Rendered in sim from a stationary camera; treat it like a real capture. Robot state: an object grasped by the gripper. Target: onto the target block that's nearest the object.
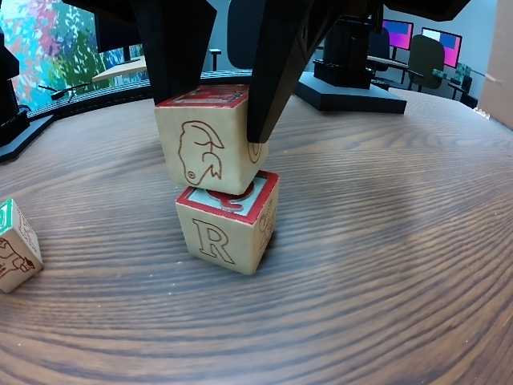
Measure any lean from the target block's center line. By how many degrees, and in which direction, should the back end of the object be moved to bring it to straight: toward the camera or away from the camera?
2°, toward the camera

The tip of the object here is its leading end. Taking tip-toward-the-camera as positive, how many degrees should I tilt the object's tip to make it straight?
-2 degrees

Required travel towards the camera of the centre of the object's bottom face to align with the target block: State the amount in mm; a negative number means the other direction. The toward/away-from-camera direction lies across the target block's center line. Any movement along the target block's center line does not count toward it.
+10.9

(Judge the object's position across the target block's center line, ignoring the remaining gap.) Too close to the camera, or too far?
Too far.

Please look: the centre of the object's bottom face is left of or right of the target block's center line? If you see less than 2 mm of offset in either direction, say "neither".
Left

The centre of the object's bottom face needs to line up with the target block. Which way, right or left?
Right

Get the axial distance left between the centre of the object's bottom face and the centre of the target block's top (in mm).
1.4

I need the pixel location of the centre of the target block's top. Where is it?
(229, 186)

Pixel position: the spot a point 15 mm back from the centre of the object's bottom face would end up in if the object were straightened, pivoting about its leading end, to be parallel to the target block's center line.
(219, 133)

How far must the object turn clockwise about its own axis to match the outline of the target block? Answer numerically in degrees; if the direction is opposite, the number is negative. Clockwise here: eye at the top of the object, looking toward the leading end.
+1

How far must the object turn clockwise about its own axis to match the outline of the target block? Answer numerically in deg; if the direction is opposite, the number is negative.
+1

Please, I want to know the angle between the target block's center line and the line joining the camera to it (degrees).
53

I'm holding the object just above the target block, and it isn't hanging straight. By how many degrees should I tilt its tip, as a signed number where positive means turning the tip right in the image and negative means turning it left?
-3°

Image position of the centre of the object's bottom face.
(221, 167)

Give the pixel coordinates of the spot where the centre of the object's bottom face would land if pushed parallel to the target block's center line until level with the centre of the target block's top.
(222, 170)

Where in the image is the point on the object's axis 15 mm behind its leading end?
(217, 132)

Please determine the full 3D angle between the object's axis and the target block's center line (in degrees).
4
